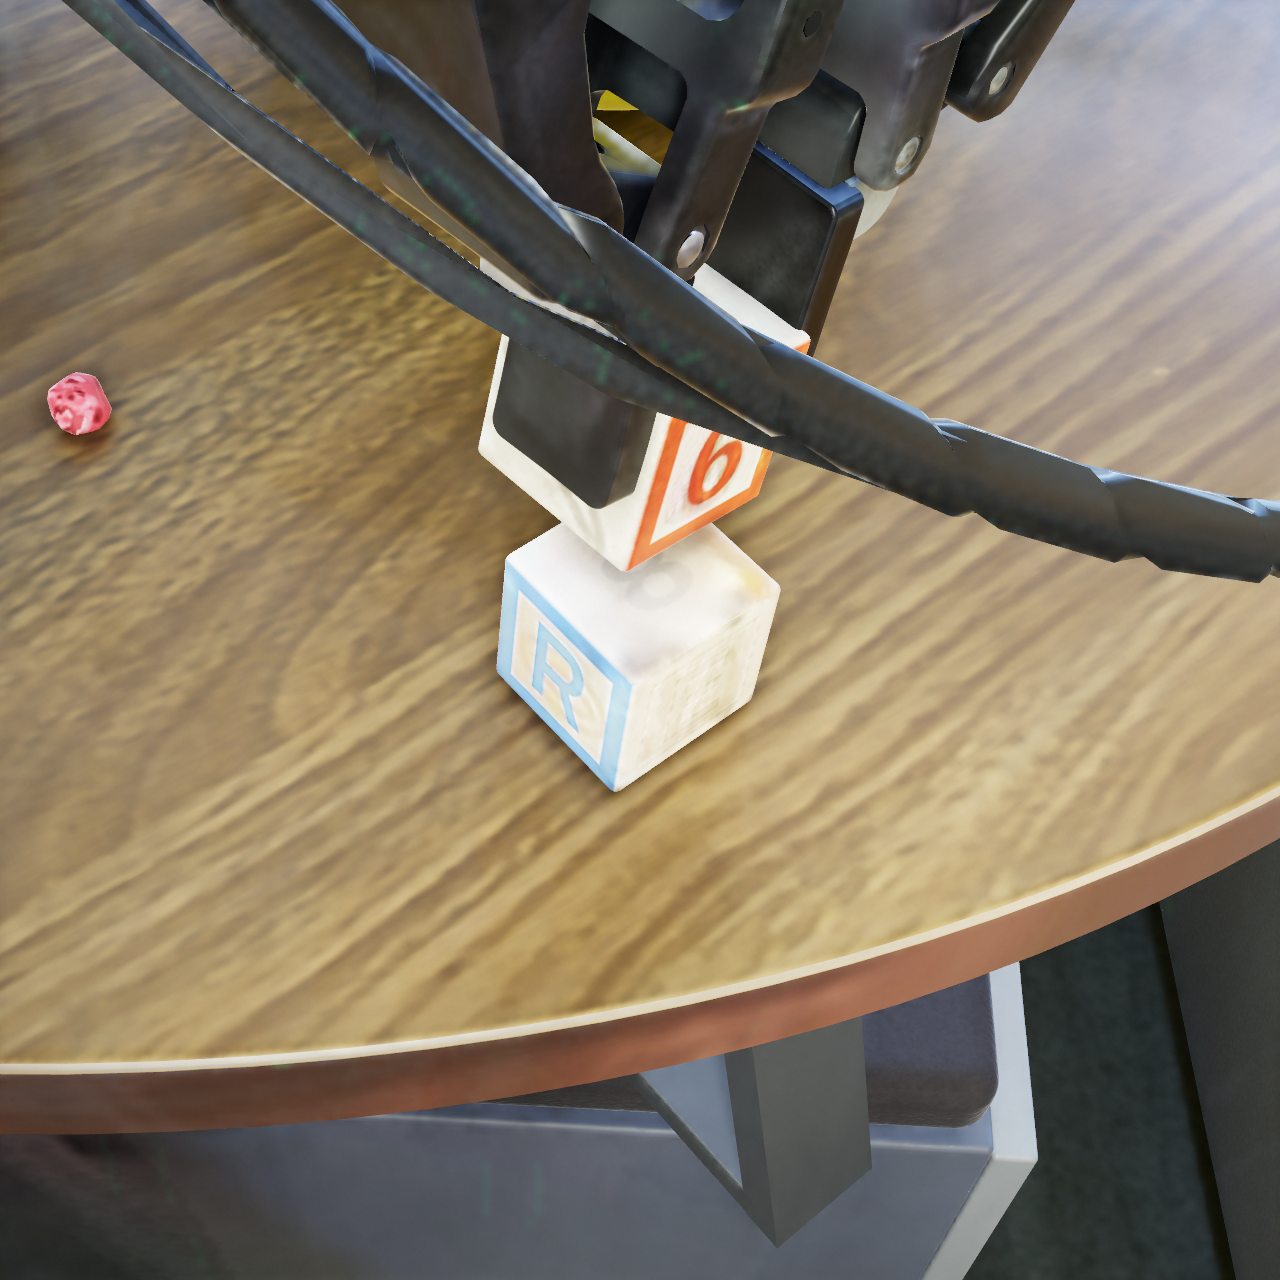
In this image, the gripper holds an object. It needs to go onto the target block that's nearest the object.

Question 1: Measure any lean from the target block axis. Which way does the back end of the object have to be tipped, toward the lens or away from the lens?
Toward the lens
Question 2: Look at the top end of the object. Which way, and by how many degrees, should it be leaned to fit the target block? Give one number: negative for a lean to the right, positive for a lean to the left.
+6°
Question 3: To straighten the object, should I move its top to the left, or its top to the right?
Top to the left
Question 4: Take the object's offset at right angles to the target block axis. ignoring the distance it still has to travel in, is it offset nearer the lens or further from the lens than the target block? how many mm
further from the lens, 11.4 mm
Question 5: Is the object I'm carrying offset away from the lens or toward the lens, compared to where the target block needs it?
It's offset away from the lens.
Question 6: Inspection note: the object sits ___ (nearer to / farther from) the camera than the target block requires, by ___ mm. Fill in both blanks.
Farther from, 11.4 mm
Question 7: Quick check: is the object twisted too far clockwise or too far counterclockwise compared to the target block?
counterclockwise
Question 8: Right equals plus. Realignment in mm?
5.4 mm
